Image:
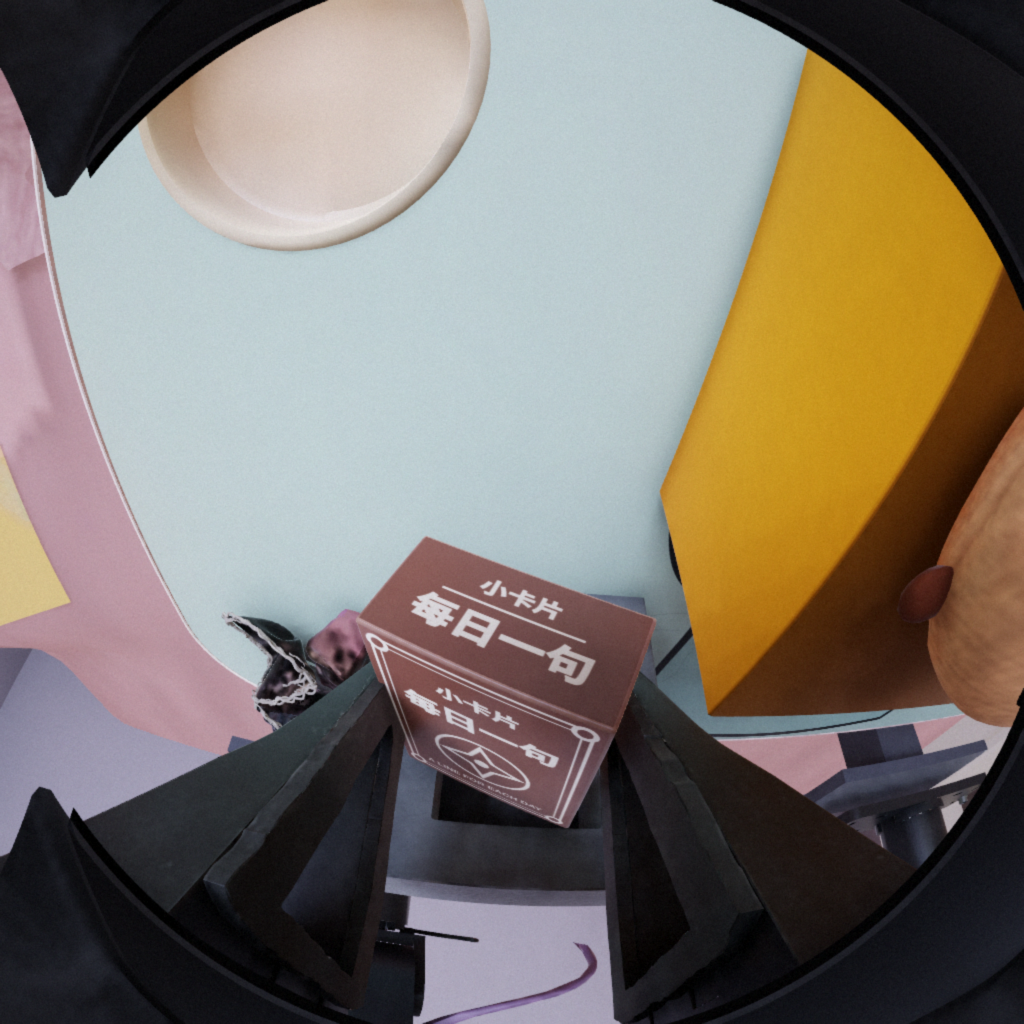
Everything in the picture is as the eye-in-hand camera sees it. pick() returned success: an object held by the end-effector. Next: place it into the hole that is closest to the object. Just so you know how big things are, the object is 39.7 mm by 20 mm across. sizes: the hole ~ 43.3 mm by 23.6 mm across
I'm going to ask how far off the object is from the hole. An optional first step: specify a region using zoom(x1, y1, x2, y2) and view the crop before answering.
zoom(280, 594, 710, 1024)
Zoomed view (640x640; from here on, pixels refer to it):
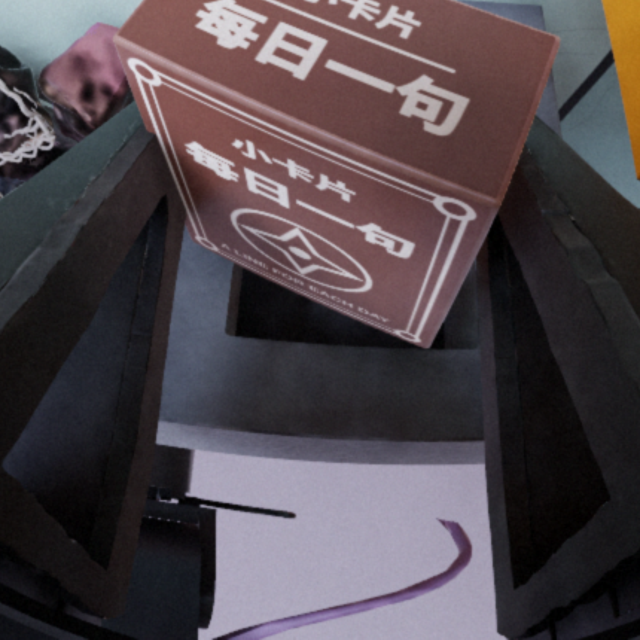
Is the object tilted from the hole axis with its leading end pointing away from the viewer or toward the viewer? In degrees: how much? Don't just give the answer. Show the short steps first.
If it were straight, the object would be seen about 22° from end-on
It's seen about 21° from end-on
Its tail end leans 22 - 21 = 1° toward the viewer, so its leading end points away from the viewer
Answer: Away, 1°
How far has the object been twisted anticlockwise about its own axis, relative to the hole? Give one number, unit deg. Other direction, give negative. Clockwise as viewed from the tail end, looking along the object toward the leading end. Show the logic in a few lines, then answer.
Across its leading end, its midline runs from [222, 192] to [453, 293]
Matched to the hole, that would run from [206, 234] to [462, 247]
So it's rolled about 23° clockwise
Answer: -23
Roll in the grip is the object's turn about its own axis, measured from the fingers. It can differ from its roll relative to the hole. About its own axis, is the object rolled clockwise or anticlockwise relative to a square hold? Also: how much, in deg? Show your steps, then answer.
Across its leading end, its midline runs from [222, 192] to [453, 293]
Square in the fingers, that would run from [206, 235] to [462, 246]
So it's rolled about 24° clockwise
Answer: Clockwise, 24°
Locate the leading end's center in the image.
[334, 244]
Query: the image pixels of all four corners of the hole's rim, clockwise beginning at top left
[239, 214], [473, 229], [478, 349], [224, 335]
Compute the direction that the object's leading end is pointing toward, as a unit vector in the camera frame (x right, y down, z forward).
[-0.02, 0.74, 0.67]
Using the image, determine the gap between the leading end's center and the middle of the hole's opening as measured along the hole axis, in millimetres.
19.3 mm
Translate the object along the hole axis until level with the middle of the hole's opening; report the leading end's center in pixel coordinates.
[325, 282]
